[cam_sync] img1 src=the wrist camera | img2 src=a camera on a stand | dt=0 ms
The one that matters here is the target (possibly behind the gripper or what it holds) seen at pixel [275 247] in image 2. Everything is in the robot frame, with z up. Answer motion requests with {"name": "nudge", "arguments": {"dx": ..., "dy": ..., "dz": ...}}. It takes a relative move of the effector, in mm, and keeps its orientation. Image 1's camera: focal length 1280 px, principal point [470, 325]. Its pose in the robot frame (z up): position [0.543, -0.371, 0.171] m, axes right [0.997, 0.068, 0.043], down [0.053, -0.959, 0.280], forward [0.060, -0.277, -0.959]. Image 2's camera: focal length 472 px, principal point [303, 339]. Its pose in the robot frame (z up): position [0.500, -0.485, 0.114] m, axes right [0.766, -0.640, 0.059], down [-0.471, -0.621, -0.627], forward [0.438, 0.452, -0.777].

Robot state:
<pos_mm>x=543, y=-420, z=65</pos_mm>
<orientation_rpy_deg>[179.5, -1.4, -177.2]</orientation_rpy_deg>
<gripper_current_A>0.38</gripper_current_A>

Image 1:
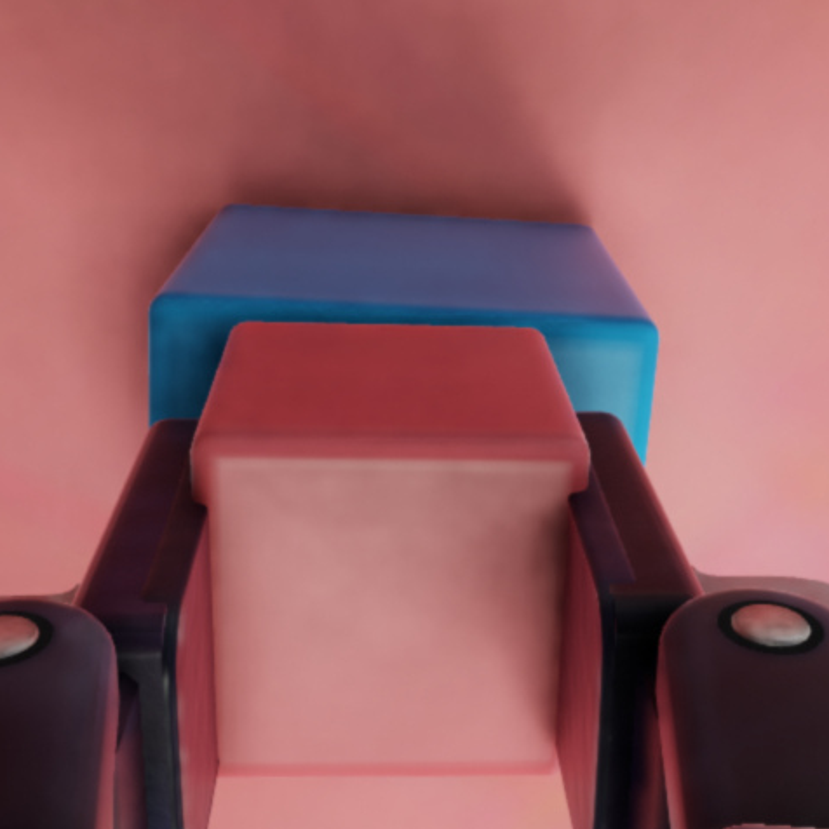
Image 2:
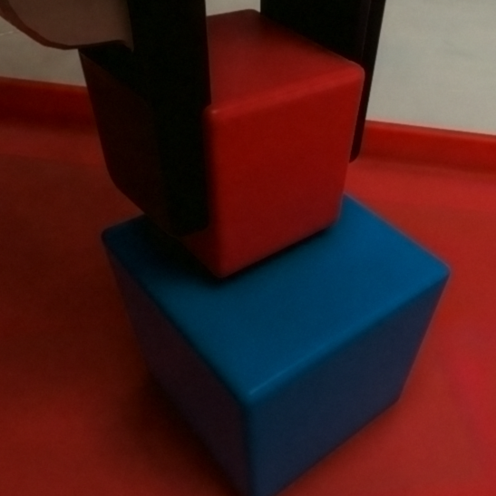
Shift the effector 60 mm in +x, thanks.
{"name": "nudge", "arguments": {"dx": 60, "dy": 0, "dz": 0}}

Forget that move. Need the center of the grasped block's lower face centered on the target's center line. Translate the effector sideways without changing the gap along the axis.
{"name": "nudge", "arguments": {"dx": 1, "dy": -10, "dz": 0}}
